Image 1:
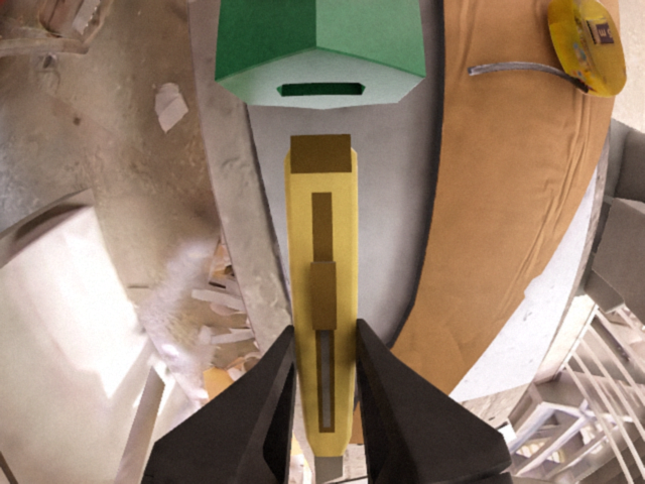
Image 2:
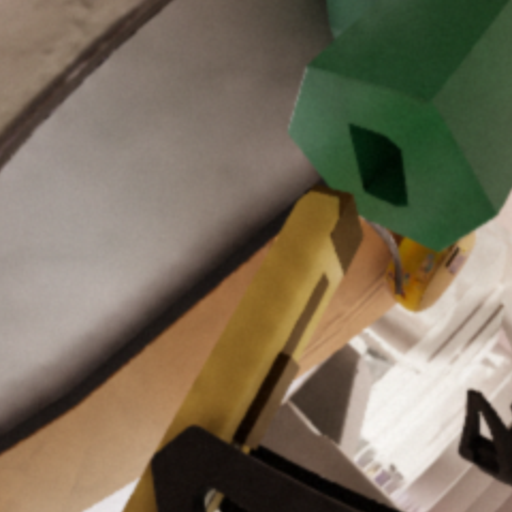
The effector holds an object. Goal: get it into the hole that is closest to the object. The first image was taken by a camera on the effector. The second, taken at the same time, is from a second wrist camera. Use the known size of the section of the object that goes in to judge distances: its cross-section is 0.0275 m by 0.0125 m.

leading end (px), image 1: (320, 139)
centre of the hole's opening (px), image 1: (320, 89)
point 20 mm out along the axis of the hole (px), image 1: (321, 139)
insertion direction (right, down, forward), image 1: [-0.01, -0.97, -0.26]
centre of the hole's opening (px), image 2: (380, 169)
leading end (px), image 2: (340, 211)
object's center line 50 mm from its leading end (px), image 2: (259, 359)
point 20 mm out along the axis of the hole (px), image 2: (344, 214)
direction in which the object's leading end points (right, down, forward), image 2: [0.44, -0.77, 0.46]
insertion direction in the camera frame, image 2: [0.60, -0.70, 0.38]
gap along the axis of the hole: 20 mm
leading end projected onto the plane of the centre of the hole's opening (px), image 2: (375, 166)
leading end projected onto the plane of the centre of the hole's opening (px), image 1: (320, 90)
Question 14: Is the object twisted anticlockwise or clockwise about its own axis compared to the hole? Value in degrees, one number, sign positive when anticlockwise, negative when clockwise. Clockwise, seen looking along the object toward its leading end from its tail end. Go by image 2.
-1
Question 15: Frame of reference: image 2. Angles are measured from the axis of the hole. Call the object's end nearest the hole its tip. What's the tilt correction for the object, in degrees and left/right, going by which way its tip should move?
9° right
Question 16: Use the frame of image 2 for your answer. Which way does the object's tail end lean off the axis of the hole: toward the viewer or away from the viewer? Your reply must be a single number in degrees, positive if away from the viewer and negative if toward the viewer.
-5
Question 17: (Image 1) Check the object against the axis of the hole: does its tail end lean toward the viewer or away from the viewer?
toward
